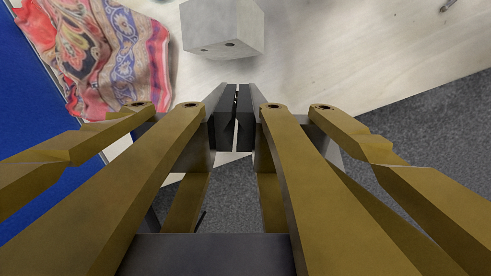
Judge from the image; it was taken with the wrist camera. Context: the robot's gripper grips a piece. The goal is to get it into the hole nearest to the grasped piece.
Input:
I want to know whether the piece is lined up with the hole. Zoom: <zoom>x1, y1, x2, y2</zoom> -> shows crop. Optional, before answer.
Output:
<zoom>180, 10, 280, 110</zoom>
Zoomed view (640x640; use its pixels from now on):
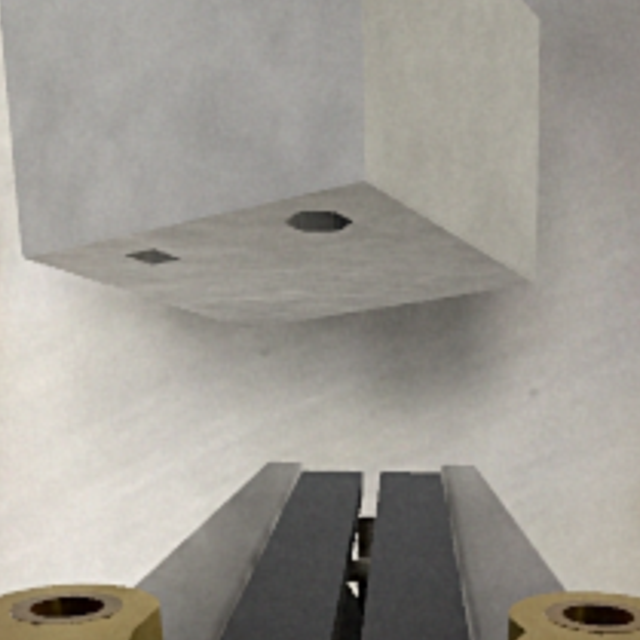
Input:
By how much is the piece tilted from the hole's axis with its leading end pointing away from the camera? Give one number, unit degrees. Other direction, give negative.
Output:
2
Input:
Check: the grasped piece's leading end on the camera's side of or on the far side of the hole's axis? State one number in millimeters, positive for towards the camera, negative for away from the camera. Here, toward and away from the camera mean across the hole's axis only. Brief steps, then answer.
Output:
Leading end at (369, 517), hole at (318, 222)
Gap along the axis ≈ 34.7 mm
Pushed straight in, it lands at (363, 216)
Its miss has a component of 6.1 px towards the camera
Scale that way ≈ 2.81 px/mm
Offset = 6.1 / 2.81 = 2.2 mm
Final answer: 2.2
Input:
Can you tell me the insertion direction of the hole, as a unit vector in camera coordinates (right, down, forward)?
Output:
[-0.01, -0.97, -0.23]
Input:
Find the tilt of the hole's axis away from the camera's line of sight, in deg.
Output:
73°
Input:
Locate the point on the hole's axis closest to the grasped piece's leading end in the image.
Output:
(327, 518)
